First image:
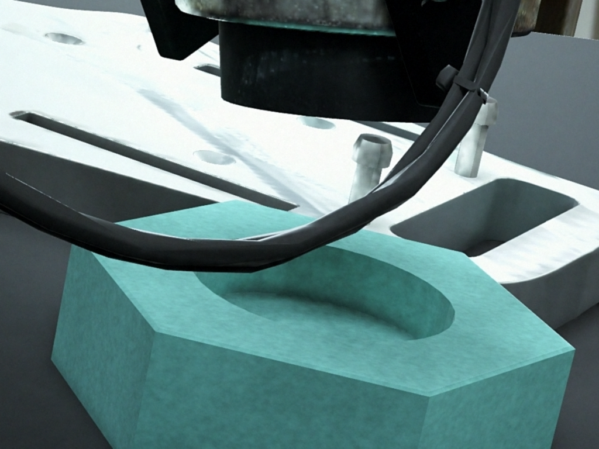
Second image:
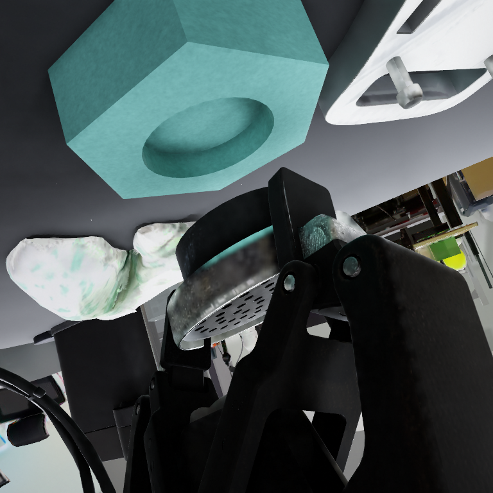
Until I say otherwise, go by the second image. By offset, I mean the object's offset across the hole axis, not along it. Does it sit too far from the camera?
No.

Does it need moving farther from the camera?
Yes.

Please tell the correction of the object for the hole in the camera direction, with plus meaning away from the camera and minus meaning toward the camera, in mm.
+3.3 mm

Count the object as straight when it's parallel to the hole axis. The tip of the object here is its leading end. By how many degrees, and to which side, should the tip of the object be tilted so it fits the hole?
9° to the right

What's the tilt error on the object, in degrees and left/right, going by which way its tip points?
9° left

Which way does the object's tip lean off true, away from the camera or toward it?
Away

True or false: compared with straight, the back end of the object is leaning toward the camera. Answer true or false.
true
